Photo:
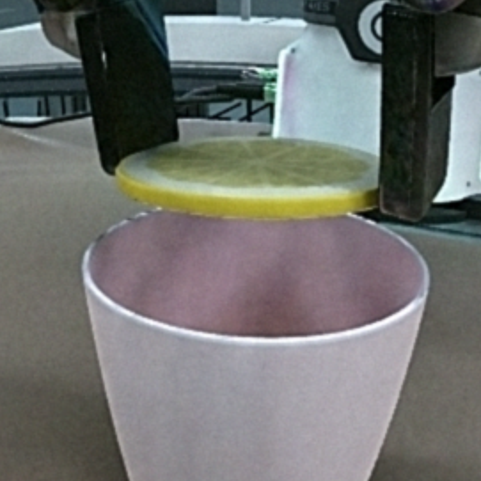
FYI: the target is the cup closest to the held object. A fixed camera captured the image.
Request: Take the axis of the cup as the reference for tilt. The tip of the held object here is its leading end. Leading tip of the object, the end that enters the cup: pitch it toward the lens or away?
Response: Away
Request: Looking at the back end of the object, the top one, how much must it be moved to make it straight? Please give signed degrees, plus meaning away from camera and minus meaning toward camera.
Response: -3°
